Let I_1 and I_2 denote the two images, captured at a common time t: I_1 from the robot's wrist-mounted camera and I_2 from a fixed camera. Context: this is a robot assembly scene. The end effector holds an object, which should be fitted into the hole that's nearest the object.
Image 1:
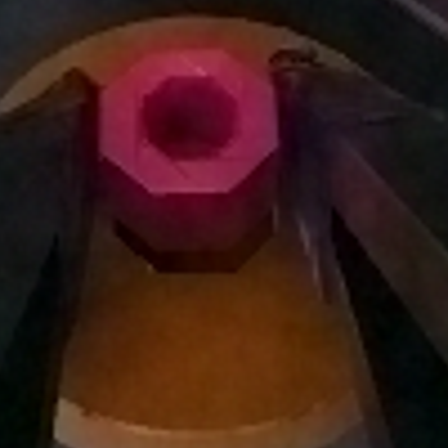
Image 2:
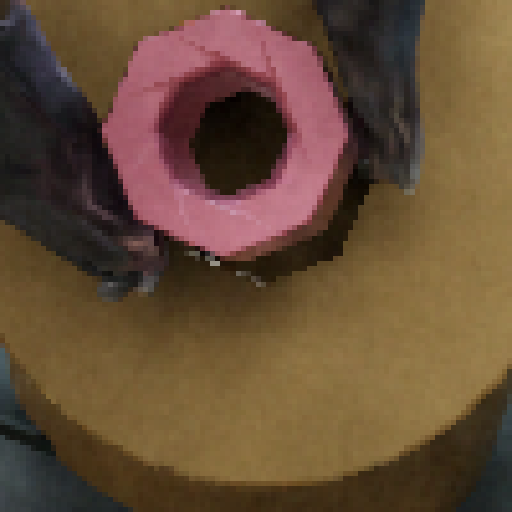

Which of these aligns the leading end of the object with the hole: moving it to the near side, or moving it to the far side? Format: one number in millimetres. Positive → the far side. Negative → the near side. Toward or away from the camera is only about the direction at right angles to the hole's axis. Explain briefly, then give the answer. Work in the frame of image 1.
Leading end at (190, 180), hole at (195, 203)
Gap along the axis ≈ 8.2 mm
Pushed straight in, it lands at (191, 215)
Its miss has a component of 12.0 px to the near side
Scale that way ≈ 6.67 px/mm
Offset = 12.0 / 6.67 = 1.8 mm
Answer: 1.8
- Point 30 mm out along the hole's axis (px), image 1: (192, 57)
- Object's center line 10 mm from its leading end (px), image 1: (189, 133)
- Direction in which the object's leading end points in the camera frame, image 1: [0.02, 0.71, 0.70]
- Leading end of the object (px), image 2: (247, 147)
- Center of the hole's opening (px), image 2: (262, 174)
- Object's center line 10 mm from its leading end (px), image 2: (230, 136)
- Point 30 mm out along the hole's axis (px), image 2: (207, 144)
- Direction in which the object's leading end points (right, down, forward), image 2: [0.01, -0.05, 1.00]
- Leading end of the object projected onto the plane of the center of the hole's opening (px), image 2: (260, 155)
